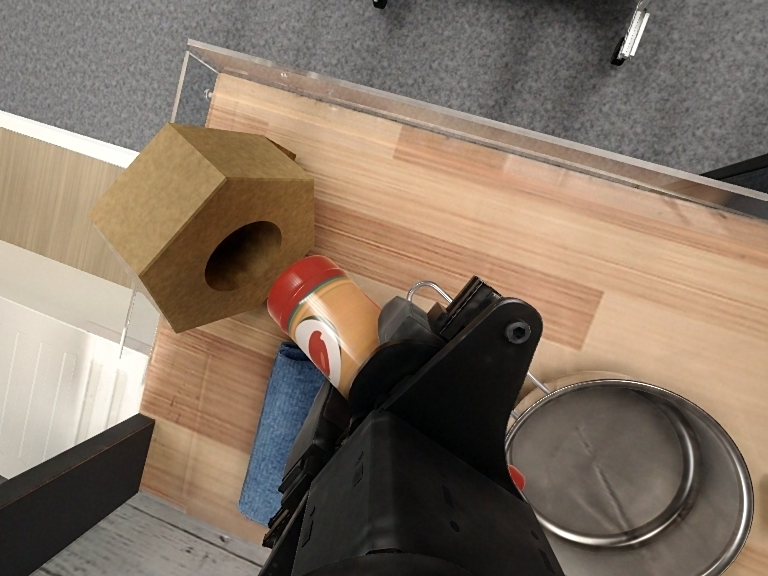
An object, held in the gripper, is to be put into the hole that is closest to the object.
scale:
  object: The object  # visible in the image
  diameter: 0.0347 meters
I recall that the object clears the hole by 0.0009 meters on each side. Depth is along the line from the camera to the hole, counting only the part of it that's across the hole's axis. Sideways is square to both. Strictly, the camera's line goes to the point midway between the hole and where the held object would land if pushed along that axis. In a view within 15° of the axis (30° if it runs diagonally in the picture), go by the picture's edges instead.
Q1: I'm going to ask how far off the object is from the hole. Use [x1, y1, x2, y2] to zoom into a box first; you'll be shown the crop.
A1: [120, 140, 420, 440]
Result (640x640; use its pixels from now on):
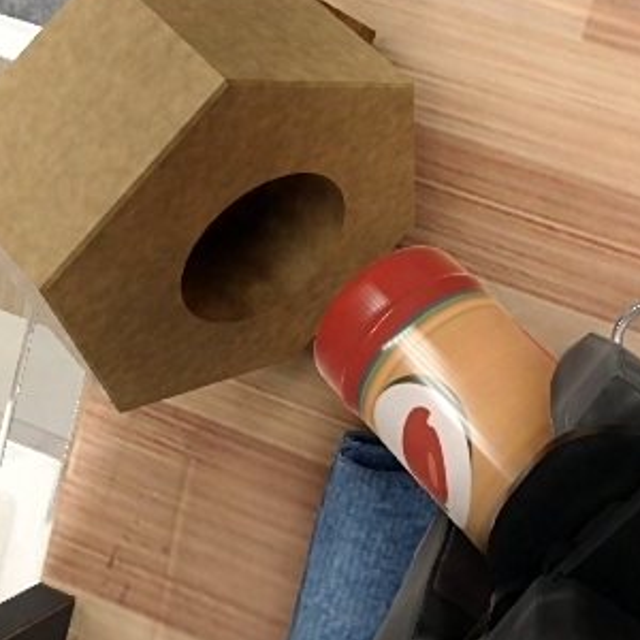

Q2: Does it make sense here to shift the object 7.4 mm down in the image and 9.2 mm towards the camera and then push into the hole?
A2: No. Tilt the object's back end 5 degrees away from the camera, pivoting on its leading end. Then make that move, and slide it straight in.

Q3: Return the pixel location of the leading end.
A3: (379, 306)

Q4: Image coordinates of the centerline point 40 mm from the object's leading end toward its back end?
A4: (514, 444)

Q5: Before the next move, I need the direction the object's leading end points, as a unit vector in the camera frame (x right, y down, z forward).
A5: [-0.69, -0.62, 0.38]

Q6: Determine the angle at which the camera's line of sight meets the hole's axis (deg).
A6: 57 degrees

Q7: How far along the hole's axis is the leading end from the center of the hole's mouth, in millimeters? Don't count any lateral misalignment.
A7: 20.4 mm

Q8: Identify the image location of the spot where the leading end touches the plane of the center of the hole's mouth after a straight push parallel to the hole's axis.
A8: (315, 243)
